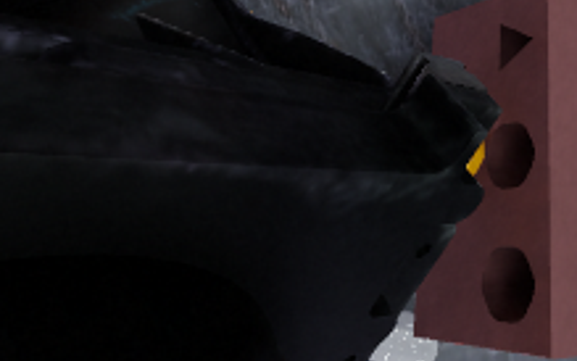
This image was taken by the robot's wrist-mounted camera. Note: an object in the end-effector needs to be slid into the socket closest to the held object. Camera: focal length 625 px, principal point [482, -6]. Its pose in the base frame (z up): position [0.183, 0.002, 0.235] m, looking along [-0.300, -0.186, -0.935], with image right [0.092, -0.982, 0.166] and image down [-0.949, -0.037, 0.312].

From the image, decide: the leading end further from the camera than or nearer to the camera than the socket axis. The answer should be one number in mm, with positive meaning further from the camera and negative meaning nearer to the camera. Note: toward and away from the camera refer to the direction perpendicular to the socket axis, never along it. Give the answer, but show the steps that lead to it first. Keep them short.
Leading end at [476, 161], socket at [508, 155]
Gap along the axis ≈ 4.9 mm
Pushed straight in, it lands at [489, 163]
Its miss has a component of 18.1 px further from the camera
Scale that way ≈ 2.61 px/mm
Offset = 18.1 / 2.61 = 6.9 mm
Final answer: 6.9
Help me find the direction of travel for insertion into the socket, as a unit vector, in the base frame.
[-0.42, -0.82, -0.39]
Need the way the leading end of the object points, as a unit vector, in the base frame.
[-0.48, -0.88, -0.06]
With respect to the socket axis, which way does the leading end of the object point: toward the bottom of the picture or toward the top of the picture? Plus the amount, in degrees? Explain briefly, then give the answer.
Leading end at [476, 161]
10 mm back along its center line: [446, 147]
If it were straight, that would be at [450, 156]
The difference has a component of 8.0 px toward the top of the picture
At about 3.87 px/mm, that's 8.0 / 3.87 = 2.1 mm
Its rear end leans asin(2.1 / 10) = 12° that way, so its leading end points toward the bottom of the picture
Final answer: Down, 12 deg
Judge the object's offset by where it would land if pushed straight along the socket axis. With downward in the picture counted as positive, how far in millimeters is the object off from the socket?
+3.1 mm
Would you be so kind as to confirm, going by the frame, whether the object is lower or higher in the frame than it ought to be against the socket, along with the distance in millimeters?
Lower, 3.1 mm
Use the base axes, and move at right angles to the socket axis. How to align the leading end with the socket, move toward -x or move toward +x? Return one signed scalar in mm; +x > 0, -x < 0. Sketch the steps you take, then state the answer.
Move toward the bottom of the picture ≈ -3.1 mm, along [-0.85, 0.19, 0.50]
Move further from the camera ≈ -6.9 mm, along [-0.33, 0.54, -0.77]
x: -3.1 × -0.85 + -6.9 × -0.33 = 4.9 mm
Final answer: 4.9
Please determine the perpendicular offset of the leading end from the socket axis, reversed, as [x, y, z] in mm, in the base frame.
[4.9, -4.4, 3.8]
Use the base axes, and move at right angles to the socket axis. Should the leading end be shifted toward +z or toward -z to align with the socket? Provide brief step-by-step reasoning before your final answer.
Move toward the bottom of the picture ≈ -3.1 mm, along [-0.85, 0.19, 0.50]
Move further from the camera ≈ -6.9 mm, along [-0.33, 0.54, -0.77]
z: -3.1 × 0.5 + -6.9 × -0.77 = 3.8 mm
Final answer: +z
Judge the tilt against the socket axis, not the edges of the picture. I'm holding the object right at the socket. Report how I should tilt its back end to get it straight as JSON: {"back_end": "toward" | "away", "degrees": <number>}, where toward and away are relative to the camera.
{"back_end": "toward", "degrees": 16}
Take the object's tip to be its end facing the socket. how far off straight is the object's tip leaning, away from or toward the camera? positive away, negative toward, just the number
-16°
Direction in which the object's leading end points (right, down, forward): [0.81, 0.47, 0.36]
